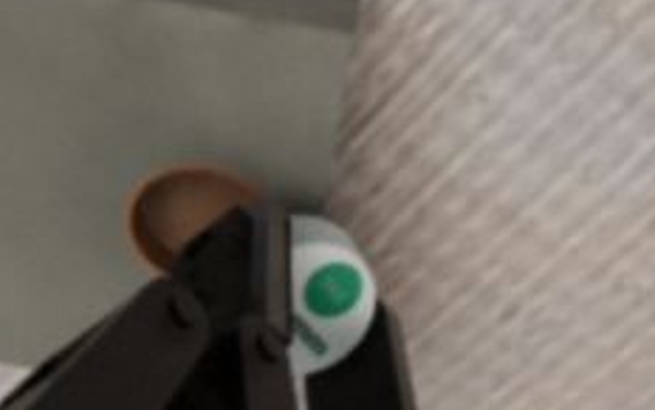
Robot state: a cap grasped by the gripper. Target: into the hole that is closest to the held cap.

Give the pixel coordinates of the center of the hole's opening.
(202, 229)
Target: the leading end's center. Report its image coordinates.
(291, 279)
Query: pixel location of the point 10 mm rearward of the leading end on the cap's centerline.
(302, 305)
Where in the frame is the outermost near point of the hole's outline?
(215, 171)
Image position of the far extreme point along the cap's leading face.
(278, 343)
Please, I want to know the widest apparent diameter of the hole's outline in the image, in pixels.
144 px
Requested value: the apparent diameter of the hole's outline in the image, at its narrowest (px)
114 px
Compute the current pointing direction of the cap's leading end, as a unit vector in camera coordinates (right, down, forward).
[-0.32, -0.25, 0.92]
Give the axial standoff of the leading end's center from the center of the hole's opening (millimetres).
6.9 mm
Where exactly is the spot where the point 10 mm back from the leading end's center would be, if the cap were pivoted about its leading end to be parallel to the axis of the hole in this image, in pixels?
(285, 312)
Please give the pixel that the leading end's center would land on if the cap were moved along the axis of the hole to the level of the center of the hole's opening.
(295, 258)
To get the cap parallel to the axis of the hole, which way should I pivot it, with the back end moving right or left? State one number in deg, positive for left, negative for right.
+17
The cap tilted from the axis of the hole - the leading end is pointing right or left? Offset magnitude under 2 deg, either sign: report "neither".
Left
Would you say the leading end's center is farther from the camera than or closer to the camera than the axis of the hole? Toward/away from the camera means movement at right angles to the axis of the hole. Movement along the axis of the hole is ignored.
Farther
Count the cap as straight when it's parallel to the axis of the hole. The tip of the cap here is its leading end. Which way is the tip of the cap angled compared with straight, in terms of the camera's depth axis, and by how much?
Away from the camera, 15°
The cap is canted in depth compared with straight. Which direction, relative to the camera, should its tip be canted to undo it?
Toward the camera
